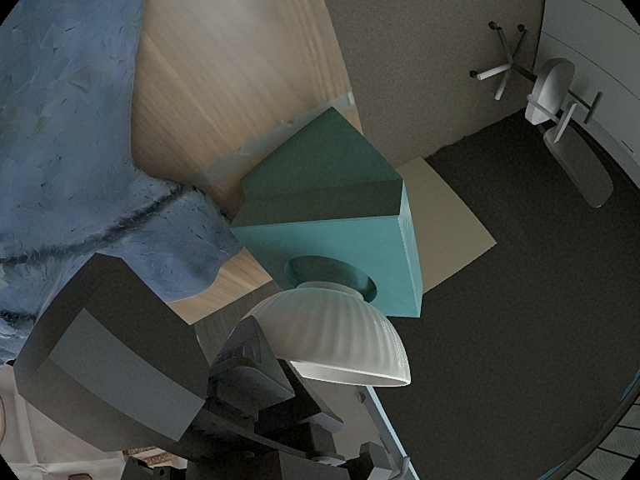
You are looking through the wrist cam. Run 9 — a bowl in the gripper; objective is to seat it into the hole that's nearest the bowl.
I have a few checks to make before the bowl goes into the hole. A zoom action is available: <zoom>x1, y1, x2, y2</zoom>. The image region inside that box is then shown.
<zoom>230, 200, 440, 410</zoom>
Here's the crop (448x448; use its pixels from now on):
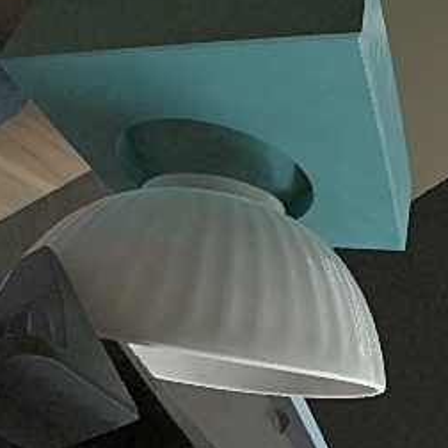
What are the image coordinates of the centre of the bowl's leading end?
x=212, y=205
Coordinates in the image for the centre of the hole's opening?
x=212, y=180
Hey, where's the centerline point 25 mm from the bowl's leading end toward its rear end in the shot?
x=201, y=266
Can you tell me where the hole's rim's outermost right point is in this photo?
x=310, y=209
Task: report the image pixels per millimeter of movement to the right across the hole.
2.6
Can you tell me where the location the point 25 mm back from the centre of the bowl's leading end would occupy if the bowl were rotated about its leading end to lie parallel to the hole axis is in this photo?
x=194, y=263
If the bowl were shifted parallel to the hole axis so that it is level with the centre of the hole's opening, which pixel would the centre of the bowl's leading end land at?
x=217, y=187
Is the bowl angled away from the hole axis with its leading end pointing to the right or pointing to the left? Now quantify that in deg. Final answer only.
6° left
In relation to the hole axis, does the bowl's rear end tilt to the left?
no
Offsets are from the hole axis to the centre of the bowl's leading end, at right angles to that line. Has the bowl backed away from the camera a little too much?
Yes
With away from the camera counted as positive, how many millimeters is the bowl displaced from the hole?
4.1 mm
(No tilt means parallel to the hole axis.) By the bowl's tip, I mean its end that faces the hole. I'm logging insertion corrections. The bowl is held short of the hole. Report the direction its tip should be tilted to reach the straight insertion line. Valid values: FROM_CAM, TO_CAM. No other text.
FROM_CAM
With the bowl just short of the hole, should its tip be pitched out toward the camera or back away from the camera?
Back away from the camera
